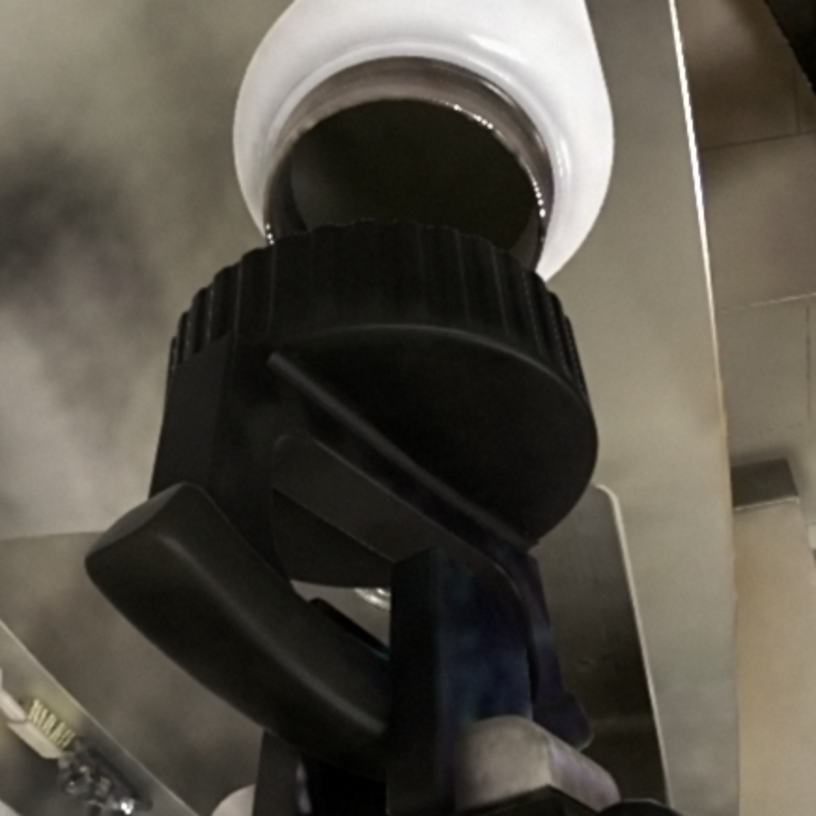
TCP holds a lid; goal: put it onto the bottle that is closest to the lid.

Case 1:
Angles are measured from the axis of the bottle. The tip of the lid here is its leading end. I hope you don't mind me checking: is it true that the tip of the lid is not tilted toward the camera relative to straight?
No
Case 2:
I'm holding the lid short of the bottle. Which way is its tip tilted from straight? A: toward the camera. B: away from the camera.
A
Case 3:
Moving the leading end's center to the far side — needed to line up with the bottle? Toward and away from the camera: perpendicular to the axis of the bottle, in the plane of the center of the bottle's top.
no
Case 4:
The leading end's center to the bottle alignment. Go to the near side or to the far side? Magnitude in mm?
near side, 8.6 mm
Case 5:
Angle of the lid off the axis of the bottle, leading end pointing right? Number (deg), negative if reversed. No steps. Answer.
-11
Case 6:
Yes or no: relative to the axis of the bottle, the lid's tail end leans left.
no
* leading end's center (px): [373, 380]
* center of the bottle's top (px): [401, 228]
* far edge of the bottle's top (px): [375, 341]
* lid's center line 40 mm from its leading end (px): [386, 590]
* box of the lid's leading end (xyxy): [169, 217, 574, 496]
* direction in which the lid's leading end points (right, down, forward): [-0.13, -0.67, 0.73]
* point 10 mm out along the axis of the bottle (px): [395, 254]
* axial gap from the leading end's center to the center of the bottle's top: 36.8 mm
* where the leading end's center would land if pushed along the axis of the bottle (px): [399, 265]
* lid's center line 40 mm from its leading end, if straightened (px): [334, 565]
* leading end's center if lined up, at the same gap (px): [375, 339]
